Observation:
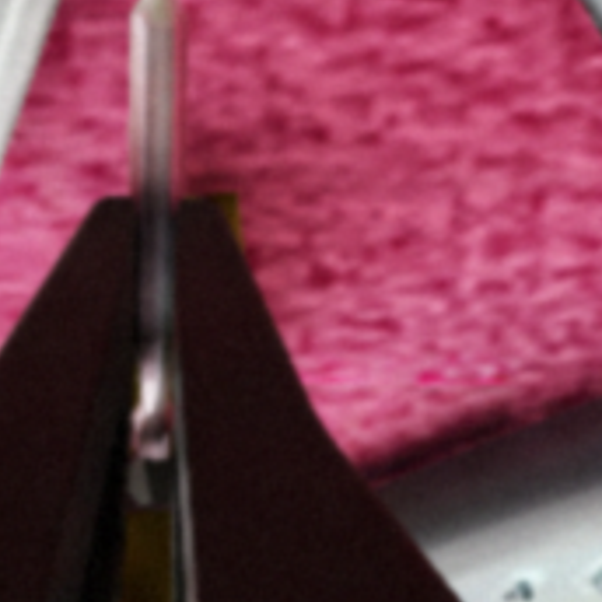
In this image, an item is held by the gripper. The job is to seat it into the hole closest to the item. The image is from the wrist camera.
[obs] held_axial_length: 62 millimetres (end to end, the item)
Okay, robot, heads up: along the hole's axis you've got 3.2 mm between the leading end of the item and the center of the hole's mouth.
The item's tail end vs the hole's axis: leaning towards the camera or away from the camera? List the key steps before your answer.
If it were straight, the item would be seen about 37° from end-on
It's seen about 51° from end-on
Its tail end leans 51 - 37 = 14° away from the camera, so its leading end points towards the camera
So: Away
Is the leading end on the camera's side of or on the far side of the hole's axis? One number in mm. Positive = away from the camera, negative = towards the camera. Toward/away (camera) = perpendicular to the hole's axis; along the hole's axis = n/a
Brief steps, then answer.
Leading end at (154, 447), hole at (156, 476)
Gap along the axis ≈ 3.2 mm
Pushed straight in, it lands at (159, 471)
Its miss has a component of 3.6 px away from the camera
Scale that way ≈ 10.23 px/mm
Offset = 3.6 / 10.23 = 0.4 mm
So: 0.4
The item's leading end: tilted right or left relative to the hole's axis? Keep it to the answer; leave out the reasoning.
Left
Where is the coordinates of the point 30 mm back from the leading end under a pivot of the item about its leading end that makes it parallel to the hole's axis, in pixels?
(103, 186)
